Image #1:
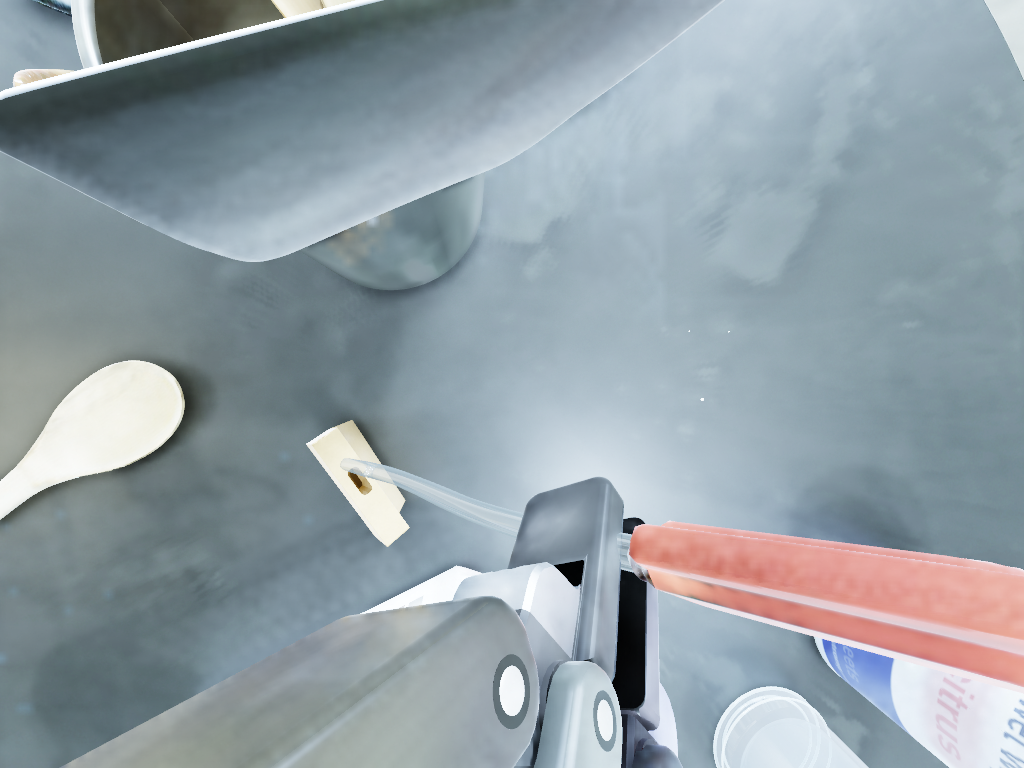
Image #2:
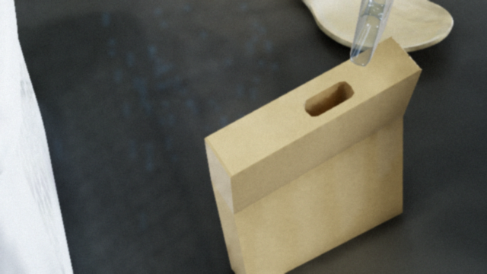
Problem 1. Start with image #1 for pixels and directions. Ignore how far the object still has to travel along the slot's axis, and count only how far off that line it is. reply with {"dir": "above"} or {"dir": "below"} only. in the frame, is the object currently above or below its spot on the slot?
{"dir": "above"}

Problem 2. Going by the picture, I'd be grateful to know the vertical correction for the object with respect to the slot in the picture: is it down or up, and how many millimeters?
Down, 9 mm

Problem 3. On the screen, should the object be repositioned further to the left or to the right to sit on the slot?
It should be repositioned further to the right.

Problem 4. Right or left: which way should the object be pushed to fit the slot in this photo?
It should be pushed to the right.

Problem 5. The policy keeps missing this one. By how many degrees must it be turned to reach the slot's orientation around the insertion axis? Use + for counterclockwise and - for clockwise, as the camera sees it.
-33°

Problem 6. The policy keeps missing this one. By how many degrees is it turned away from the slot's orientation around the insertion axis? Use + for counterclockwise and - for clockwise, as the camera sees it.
33°

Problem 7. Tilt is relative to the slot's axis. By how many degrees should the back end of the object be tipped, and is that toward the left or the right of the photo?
8°, toward the left.

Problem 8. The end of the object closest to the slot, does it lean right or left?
It leans left.

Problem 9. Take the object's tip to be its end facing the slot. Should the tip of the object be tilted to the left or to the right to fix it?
The tip should be tilted to the right.
